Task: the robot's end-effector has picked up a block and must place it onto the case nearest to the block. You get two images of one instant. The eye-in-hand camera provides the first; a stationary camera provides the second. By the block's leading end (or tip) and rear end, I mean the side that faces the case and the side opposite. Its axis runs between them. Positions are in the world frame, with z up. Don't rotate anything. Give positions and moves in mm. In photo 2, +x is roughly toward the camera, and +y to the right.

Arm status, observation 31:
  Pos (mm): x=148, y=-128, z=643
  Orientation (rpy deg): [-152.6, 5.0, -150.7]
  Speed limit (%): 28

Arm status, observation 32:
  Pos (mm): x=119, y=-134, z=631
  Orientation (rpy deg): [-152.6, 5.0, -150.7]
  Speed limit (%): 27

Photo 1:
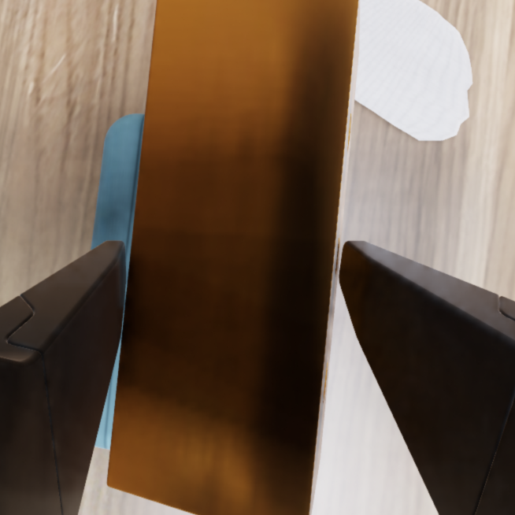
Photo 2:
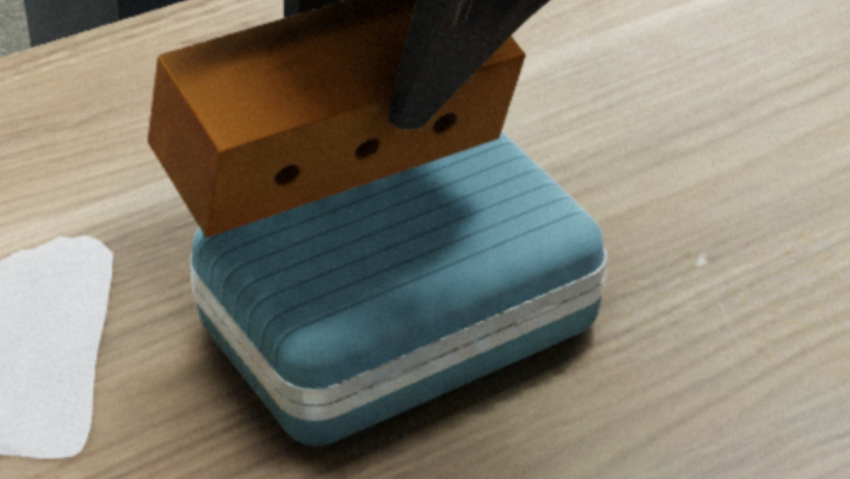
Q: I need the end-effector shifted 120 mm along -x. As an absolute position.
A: x=-1, y=-134, z=631
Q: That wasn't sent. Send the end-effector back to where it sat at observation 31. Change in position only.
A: x=29, y=6, z=12
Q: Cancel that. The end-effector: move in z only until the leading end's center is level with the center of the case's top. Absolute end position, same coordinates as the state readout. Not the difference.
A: x=119, y=-134, z=602
